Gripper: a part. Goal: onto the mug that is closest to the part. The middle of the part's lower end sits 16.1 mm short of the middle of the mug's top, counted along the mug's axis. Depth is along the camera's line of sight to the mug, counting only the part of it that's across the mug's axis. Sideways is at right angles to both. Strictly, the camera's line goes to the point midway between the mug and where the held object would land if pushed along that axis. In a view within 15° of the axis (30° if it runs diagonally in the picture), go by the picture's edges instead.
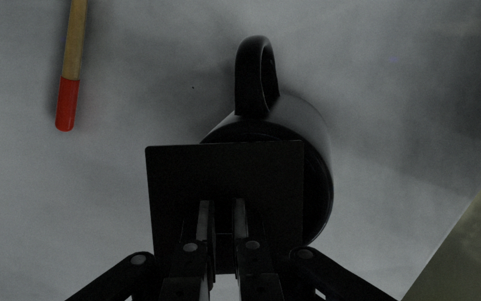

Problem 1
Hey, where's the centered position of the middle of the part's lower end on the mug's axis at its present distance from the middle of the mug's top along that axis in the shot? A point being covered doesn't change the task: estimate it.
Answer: (248, 209)
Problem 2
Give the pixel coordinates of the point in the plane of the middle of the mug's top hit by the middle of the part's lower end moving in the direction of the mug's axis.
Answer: (233, 202)
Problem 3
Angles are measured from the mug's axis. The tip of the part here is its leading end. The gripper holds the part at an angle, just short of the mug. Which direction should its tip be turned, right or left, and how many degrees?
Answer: Right, 12.0 degrees
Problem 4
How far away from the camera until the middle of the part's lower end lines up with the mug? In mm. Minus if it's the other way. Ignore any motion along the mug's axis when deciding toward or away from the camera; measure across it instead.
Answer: -9.2
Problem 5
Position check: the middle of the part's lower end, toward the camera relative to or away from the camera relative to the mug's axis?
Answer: Away
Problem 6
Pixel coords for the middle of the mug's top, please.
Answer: (254, 196)
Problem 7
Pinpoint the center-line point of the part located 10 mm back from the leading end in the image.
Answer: (227, 223)
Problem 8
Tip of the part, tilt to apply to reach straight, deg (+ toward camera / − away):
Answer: 11.6°
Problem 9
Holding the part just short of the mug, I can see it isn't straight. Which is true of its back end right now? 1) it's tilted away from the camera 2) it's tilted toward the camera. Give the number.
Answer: 2
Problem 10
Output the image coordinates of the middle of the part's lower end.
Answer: (226, 216)
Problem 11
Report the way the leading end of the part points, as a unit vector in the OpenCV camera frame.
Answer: [-0.02, -0.25, 0.97]
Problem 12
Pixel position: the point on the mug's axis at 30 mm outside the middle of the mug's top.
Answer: (243, 222)
